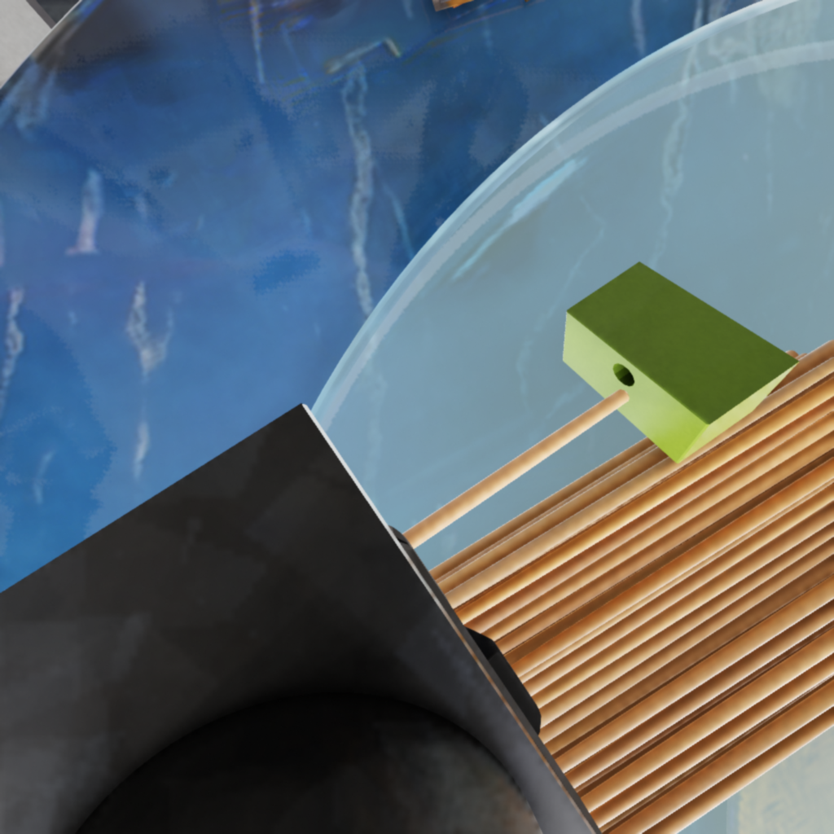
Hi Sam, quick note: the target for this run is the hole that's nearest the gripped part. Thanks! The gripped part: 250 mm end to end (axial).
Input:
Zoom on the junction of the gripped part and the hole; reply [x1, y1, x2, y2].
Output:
[530, 290, 720, 480]
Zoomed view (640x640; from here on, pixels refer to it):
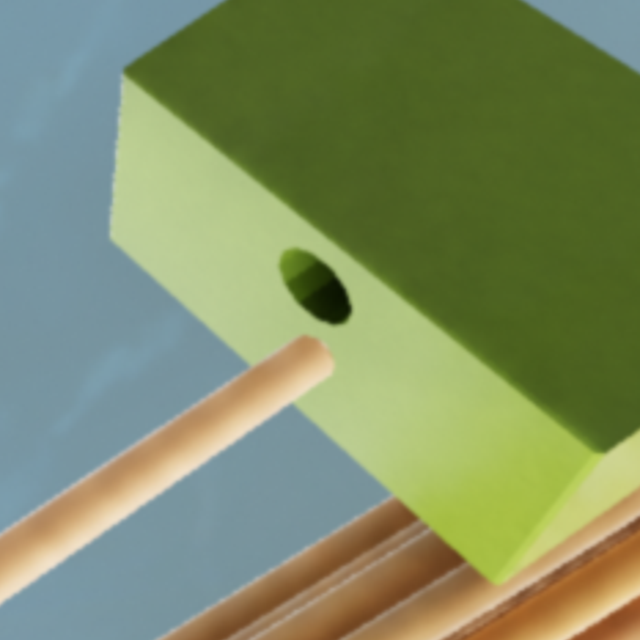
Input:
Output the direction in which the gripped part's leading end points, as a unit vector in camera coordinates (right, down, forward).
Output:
[0.83, -0.55, 0.05]
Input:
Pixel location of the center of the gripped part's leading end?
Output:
(320, 351)
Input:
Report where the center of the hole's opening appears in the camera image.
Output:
(314, 286)
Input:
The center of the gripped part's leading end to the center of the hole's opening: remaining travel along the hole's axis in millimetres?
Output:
13.6 mm
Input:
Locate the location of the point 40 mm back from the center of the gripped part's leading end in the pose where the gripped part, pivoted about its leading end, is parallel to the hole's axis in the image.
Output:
(17, 560)
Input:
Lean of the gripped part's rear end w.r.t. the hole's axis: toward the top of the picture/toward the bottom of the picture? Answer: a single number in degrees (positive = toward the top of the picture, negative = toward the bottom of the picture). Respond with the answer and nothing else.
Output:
0
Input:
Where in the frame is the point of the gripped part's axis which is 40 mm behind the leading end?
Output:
(15, 557)
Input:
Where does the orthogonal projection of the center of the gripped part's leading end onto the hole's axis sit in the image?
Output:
(224, 348)
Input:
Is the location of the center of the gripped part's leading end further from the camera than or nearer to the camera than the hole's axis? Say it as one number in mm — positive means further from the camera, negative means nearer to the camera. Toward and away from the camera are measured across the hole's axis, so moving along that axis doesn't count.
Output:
-17.8
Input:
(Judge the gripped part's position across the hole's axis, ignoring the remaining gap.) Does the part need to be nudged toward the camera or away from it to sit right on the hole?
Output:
Away from it
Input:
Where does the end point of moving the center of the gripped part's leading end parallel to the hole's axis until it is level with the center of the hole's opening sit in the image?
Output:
(421, 281)
